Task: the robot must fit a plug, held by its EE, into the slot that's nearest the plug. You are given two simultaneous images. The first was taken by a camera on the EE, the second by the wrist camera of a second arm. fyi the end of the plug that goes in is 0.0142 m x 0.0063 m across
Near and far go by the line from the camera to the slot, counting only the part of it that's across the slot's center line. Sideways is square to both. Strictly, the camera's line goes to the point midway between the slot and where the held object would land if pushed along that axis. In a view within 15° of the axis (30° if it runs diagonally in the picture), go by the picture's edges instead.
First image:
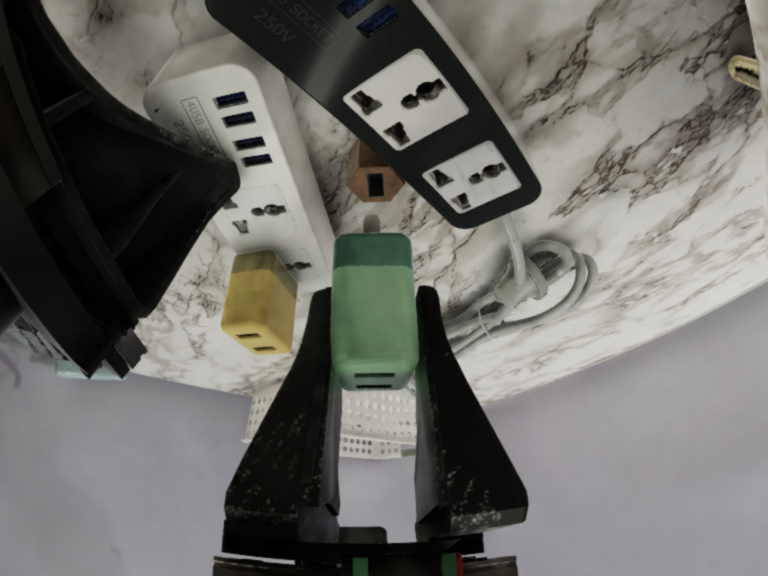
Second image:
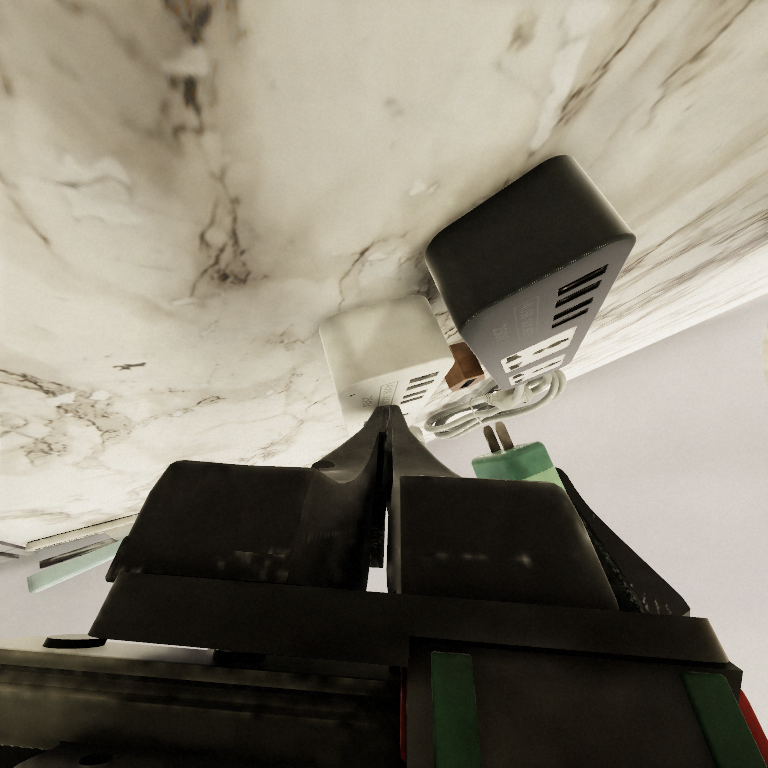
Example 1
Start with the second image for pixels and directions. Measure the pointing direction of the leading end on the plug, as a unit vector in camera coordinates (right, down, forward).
[-0.32, -0.92, 0.24]
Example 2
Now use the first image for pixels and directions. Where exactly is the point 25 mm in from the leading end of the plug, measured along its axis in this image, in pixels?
(372, 281)
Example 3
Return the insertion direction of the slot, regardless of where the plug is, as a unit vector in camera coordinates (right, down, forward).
[-0.01, -0.87, 0.49]
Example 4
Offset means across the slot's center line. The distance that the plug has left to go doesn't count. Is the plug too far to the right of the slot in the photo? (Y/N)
N
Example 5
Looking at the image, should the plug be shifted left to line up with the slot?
No
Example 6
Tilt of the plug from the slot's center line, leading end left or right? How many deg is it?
1 deg left
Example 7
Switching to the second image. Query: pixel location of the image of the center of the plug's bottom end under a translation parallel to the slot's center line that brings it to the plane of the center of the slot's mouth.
(471, 379)
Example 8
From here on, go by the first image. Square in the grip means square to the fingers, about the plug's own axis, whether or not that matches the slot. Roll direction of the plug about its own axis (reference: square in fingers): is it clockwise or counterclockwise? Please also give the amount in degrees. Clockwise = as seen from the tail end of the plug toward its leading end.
1 deg clockwise
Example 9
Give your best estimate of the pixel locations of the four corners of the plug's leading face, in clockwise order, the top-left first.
(364, 214), (378, 214), (377, 234), (364, 234)
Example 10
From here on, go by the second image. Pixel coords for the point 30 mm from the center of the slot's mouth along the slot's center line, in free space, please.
(487, 427)
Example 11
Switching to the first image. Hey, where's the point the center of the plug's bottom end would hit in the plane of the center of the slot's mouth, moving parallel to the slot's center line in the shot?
(371, 172)
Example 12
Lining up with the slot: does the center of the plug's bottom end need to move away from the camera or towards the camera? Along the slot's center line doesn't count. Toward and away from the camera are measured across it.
Away
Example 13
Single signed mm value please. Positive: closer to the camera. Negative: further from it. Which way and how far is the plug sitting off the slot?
8
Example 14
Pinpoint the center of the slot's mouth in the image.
(375, 185)
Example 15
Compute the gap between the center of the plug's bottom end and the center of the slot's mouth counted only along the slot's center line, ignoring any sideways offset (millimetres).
30
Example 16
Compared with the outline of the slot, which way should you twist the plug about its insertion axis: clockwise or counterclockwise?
Twist it counterclockwise.
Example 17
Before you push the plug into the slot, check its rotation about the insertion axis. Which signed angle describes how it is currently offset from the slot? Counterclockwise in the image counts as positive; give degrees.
-4°
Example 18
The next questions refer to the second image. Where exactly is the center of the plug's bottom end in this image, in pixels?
(491, 423)
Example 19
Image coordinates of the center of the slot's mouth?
(467, 383)
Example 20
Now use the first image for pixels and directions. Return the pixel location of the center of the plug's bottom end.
(371, 224)
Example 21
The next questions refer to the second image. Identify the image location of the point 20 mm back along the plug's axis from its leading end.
(505, 457)
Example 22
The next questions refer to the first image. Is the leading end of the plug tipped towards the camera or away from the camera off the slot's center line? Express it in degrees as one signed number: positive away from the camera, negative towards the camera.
-4
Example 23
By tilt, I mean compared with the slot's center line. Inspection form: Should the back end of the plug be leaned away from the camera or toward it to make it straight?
The back end should be leaned 4° toward the camera.
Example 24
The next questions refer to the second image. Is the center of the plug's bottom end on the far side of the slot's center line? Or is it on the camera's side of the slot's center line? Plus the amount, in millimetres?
8 mm to the camera's side
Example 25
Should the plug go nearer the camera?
No
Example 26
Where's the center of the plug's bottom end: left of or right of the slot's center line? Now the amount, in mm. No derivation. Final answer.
3 mm right
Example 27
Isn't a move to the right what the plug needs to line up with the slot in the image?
No
